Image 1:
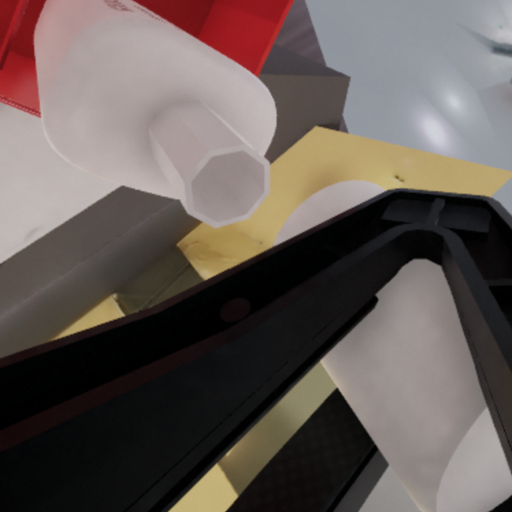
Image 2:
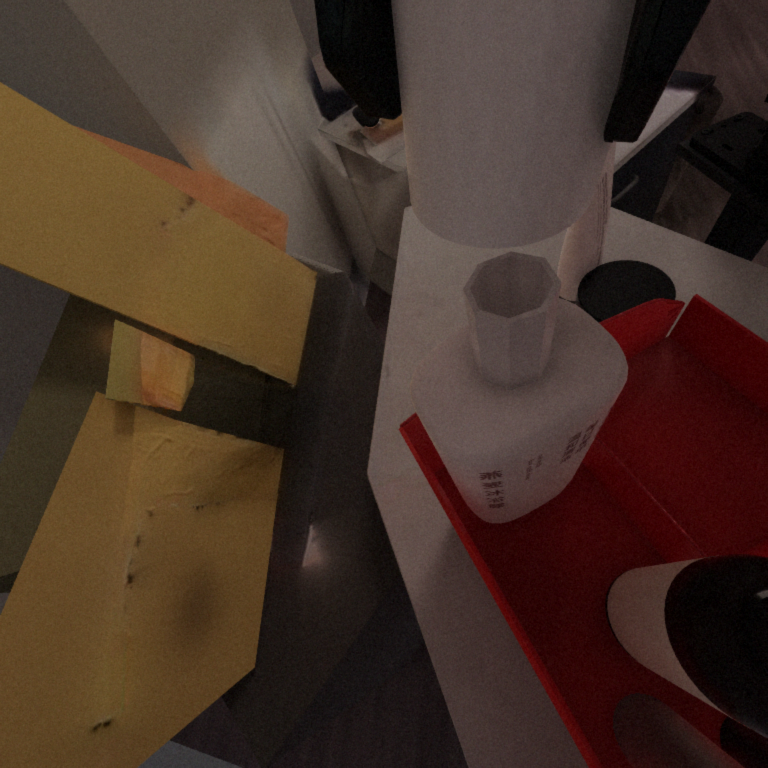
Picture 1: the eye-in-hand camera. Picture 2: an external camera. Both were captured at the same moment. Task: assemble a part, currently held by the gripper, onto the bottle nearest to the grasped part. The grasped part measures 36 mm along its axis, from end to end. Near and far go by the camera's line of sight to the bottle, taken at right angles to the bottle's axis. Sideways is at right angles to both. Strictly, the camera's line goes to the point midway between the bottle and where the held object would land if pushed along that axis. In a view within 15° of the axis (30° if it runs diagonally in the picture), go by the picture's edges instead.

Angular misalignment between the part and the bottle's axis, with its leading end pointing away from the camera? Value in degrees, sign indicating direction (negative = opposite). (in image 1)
7
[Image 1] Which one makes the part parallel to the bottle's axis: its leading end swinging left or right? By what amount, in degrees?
0°
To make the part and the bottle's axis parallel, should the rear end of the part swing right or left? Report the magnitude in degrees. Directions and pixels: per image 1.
0°
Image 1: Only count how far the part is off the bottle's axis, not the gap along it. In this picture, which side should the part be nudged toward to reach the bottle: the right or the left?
It should be nudged toward the left.
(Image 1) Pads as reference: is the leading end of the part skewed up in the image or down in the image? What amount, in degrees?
0°
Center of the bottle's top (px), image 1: (230, 187)
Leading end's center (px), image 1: (339, 250)
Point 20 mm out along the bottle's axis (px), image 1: (271, 237)
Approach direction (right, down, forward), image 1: [-0.52, -0.45, 0.73]
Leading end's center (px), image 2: (497, 186)
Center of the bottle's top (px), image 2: (509, 286)
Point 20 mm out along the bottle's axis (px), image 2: (509, 210)
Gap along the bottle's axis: 30.8 mm
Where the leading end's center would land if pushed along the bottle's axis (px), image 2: (502, 314)
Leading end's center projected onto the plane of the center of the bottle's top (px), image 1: (262, 173)
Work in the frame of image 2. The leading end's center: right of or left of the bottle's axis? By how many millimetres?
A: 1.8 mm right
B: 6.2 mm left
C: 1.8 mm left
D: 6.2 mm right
C
